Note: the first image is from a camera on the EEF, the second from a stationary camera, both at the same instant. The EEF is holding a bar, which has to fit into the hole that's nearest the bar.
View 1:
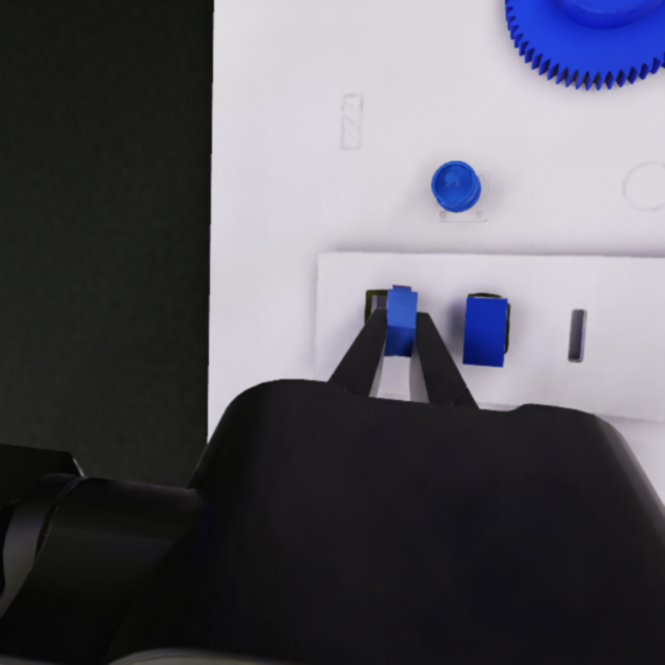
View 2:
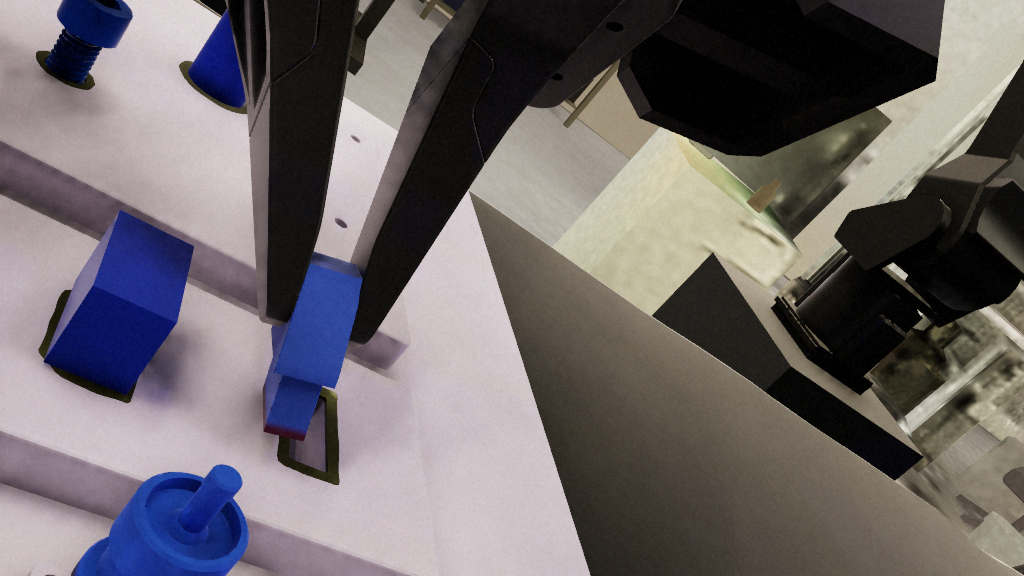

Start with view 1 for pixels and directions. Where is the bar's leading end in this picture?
(399, 310)

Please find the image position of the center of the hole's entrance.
(380, 322)

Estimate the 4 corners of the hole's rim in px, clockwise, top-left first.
(371, 294), (391, 295), (389, 350), (368, 348)

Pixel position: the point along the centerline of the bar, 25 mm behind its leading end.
(399, 339)

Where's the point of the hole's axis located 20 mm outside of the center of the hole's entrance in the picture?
(365, 325)

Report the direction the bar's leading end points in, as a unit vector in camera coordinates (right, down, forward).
[0.11, -0.39, 0.91]

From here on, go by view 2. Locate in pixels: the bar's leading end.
(281, 413)

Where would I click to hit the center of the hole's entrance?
(309, 426)

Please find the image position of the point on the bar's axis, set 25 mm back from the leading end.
(332, 271)

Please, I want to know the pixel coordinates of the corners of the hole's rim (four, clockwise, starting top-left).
(290, 381), (327, 397), (328, 474), (288, 458)

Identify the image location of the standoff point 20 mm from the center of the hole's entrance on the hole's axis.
(374, 346)

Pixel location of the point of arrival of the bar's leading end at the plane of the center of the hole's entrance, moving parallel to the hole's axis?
(269, 429)

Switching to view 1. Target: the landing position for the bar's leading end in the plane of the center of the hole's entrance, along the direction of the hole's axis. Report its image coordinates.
(401, 309)

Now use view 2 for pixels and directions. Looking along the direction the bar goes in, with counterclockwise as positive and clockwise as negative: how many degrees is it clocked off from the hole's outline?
-4.9°

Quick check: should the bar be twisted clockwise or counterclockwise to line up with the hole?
counterclockwise

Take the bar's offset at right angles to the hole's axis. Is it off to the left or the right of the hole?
left

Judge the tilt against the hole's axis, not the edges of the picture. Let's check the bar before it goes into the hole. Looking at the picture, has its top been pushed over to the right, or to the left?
Left

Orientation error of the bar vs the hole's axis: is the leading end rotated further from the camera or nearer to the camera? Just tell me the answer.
Nearer

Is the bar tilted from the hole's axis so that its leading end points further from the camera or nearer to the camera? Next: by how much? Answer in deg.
Nearer, 12.2 degrees

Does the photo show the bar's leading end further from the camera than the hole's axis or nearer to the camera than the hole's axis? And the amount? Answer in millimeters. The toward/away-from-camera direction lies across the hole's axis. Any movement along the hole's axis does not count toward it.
Nearer, 7.5 mm

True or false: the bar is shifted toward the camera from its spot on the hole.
True

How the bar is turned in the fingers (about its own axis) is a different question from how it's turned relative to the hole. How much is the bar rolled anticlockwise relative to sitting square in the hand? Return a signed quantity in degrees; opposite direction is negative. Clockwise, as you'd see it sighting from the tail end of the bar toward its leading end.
0.3

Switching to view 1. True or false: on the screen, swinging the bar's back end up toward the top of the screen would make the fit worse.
False

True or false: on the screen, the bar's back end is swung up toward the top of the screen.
False

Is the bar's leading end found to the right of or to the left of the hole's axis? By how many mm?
Right, 7.7 mm
